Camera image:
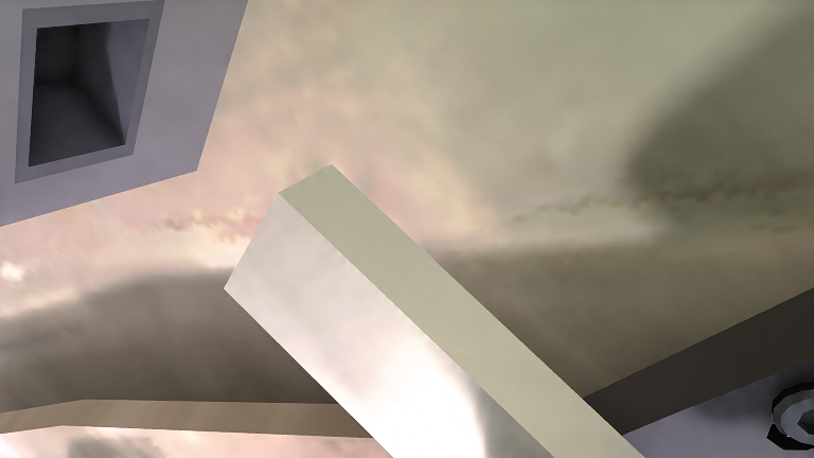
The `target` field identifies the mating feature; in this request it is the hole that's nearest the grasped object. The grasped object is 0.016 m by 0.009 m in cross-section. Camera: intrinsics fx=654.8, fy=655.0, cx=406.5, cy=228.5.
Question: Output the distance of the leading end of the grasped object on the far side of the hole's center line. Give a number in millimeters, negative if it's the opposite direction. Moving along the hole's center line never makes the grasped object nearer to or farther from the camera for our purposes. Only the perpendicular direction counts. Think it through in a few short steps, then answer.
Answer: Leading end at (276, 227), hole at (87, 94)
Gap along the axis ≈ 24.1 mm
Pushed straight in, it lands at (154, 84)
Its miss has a component of 29.7 px farther from the camera
Scale that way ≈ 6.11 px/mm
Offset = 29.7 / 6.11 = 4.9 mm
=> +4.9

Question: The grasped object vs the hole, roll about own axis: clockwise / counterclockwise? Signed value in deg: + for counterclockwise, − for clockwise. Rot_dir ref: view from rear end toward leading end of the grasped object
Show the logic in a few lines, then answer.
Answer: Across its leading end, its midline runs from (248, 244) to (301, 212)
Matched to the hole, that would run from (247, 245) to (302, 210)
So it's rolled about 4° clockwise
=> -4

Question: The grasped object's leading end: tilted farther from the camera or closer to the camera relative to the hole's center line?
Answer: Closer

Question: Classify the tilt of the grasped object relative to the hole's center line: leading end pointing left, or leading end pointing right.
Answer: Left

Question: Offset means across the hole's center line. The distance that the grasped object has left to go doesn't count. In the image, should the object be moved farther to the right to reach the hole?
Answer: No

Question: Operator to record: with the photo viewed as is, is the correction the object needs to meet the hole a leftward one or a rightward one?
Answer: Leftward
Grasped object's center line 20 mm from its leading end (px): (410, 357)
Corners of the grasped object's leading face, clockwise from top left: (277, 192), (331, 164), (275, 254), (223, 288)
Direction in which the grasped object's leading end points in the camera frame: [-0.73, -0.68, 0.11]
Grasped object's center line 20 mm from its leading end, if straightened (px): (396, 368)
